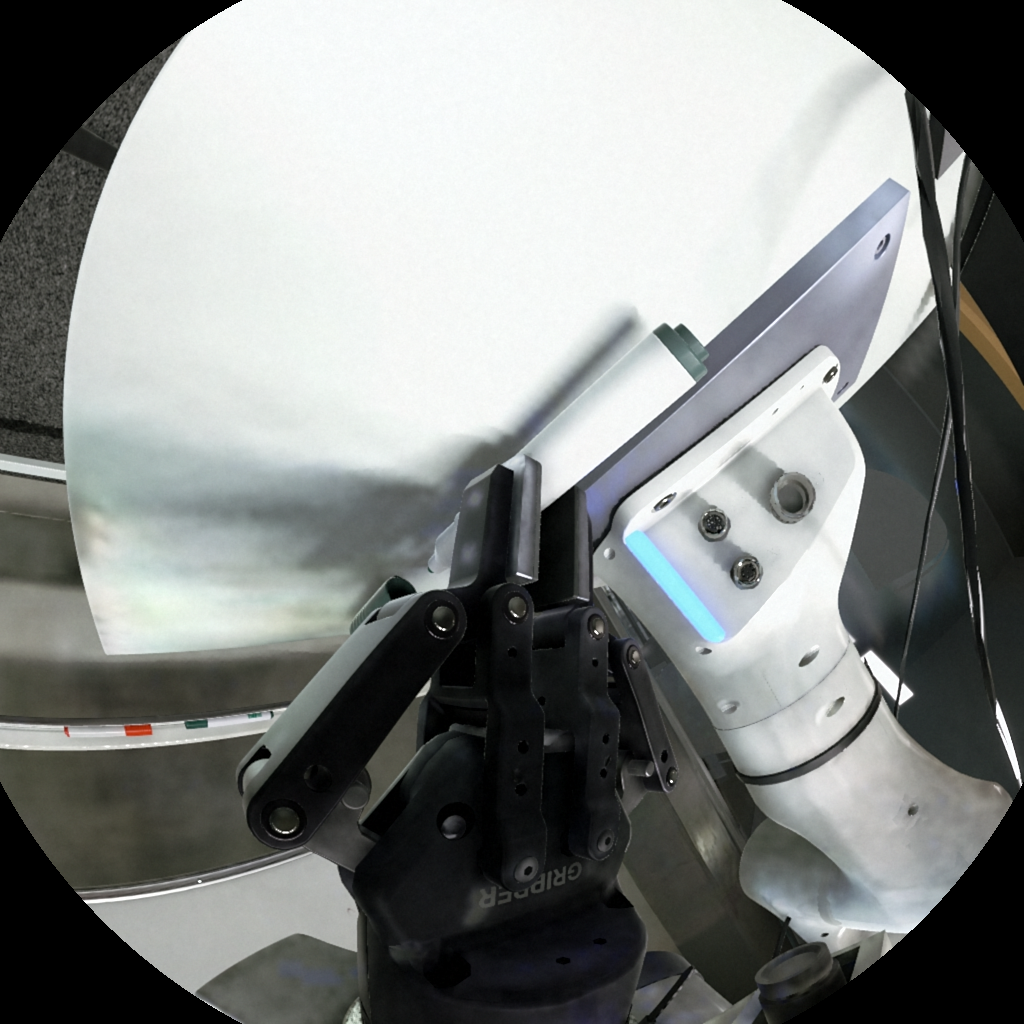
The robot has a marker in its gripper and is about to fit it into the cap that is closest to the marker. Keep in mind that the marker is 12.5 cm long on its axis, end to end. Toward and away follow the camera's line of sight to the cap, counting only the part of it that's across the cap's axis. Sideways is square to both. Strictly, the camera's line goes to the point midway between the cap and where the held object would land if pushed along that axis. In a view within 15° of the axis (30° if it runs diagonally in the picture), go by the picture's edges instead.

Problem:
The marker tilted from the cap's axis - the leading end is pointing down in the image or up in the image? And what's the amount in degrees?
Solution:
2.3° up

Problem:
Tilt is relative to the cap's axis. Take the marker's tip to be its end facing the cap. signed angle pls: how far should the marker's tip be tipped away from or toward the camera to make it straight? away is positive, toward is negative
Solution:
-5.9°

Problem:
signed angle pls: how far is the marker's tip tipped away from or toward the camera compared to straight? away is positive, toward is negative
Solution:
+5.9°

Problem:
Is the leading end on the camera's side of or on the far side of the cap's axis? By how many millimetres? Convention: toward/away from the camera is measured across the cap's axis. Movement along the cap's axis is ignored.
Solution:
2.5 mm to the camera's side

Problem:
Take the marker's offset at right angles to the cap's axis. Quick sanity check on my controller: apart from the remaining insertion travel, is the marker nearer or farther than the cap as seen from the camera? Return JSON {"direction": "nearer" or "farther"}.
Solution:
{"direction": "nearer"}

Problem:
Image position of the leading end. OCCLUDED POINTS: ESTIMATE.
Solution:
(430, 570)

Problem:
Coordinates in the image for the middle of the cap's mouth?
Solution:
(402, 592)

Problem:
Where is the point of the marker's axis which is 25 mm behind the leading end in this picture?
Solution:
(465, 539)

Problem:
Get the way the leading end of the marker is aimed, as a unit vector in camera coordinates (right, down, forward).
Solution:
[-0.64, 0.55, 0.53]

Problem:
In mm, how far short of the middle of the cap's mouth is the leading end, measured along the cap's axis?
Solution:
23.1 mm

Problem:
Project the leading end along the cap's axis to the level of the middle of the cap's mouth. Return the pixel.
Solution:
(402, 598)
